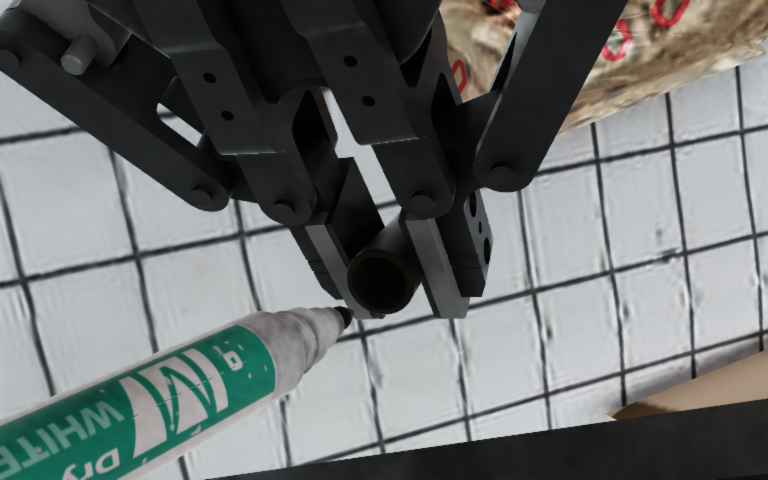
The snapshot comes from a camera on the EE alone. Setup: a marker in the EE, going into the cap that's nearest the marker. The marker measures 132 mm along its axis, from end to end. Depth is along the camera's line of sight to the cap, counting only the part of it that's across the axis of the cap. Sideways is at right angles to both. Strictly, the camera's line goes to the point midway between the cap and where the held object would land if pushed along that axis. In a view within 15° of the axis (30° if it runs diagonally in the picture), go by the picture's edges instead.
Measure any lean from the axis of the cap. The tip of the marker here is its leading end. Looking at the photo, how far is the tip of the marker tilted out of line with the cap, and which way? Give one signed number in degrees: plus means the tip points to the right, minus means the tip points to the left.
14°
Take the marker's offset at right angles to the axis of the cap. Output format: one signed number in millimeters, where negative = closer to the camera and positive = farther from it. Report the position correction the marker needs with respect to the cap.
2
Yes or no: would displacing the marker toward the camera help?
No
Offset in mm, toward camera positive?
2 mm
